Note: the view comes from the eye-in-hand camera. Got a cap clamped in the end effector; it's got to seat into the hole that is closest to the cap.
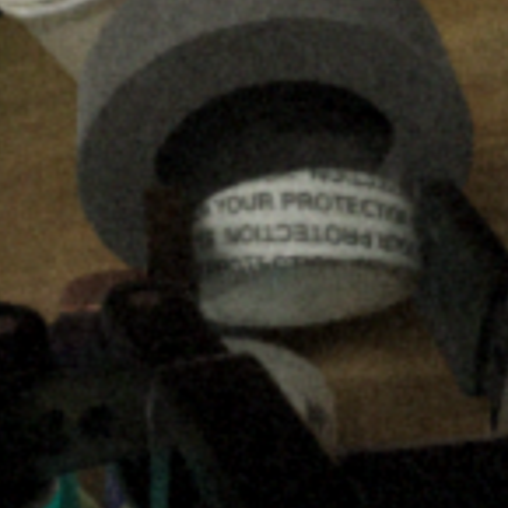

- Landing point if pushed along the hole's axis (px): (291, 176)
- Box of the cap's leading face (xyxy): [185, 165, 408, 251]
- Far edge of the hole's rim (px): (292, 259)
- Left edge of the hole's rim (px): (154, 200)
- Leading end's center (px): (297, 212)
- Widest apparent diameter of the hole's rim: 254 px
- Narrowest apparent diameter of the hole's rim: 178 px
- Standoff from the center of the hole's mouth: 8.8 mm
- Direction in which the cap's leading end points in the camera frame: [-0.04, -0.92, 0.39]

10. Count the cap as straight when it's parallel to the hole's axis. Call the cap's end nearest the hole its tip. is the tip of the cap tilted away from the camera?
no

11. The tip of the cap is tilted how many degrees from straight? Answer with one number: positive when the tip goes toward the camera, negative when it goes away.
+21°
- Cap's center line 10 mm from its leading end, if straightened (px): (305, 256)
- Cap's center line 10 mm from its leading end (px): (304, 267)
